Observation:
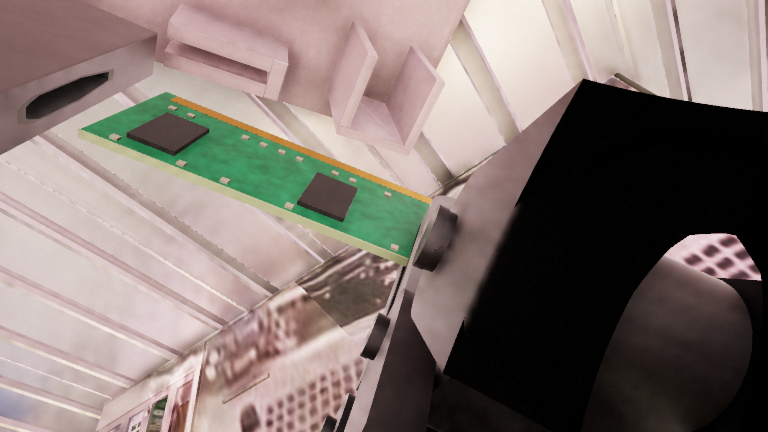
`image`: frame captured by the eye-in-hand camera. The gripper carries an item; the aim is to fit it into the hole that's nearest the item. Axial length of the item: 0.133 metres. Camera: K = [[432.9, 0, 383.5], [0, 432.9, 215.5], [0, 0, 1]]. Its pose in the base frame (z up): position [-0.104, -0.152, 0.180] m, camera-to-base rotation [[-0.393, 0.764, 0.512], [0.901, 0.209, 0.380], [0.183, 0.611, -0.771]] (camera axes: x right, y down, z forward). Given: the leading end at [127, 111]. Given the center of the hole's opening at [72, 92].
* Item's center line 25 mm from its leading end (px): [248, 159]
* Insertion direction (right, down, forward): [-0.92, -0.36, -0.17]
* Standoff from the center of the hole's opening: 18.2 mm
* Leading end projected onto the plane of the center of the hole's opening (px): [28, 72]
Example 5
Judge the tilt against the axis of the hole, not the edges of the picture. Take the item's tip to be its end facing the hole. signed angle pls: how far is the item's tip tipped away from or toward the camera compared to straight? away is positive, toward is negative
+7°
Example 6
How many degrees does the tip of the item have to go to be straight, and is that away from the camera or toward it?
7°, toward the camera
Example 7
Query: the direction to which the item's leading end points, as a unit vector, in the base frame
[0.06, -0.93, -0.36]
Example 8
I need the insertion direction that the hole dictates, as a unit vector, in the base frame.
[0.00, -0.97, -0.25]
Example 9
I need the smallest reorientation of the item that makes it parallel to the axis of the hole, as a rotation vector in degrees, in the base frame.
[-6, 1, -3]
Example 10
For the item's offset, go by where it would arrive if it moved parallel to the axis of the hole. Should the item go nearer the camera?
No
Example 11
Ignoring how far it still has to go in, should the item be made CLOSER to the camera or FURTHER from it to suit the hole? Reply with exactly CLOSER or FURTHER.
FURTHER
